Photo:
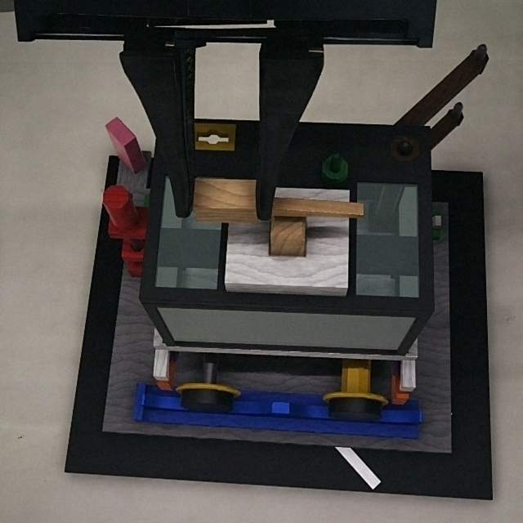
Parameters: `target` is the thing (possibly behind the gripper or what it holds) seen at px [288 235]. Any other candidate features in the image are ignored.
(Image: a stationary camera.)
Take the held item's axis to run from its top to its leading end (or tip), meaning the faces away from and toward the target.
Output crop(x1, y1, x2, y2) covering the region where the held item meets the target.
crop(150, 70, 440, 360)
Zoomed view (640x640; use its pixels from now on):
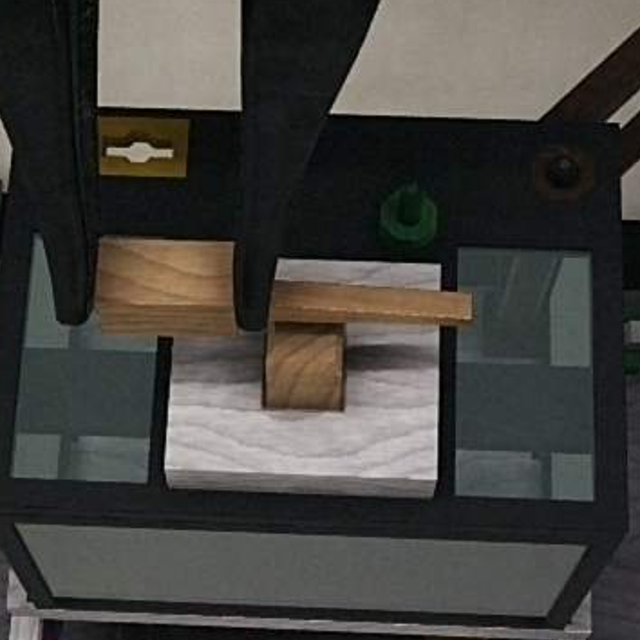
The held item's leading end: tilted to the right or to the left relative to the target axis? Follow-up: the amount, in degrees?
Left, 1°
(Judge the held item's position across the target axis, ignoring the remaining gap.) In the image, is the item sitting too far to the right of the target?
No
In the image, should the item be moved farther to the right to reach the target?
Yes
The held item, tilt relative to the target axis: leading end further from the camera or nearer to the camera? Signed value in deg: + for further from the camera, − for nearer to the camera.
+2
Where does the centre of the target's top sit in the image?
(305, 364)
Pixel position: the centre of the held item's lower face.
(287, 308)
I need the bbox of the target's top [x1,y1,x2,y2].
[162, 253, 442, 481]
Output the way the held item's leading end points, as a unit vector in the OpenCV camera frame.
[0.02, 0.31, 0.95]
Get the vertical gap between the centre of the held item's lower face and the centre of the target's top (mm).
31.6 mm
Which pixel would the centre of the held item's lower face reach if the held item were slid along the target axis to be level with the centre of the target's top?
(288, 363)
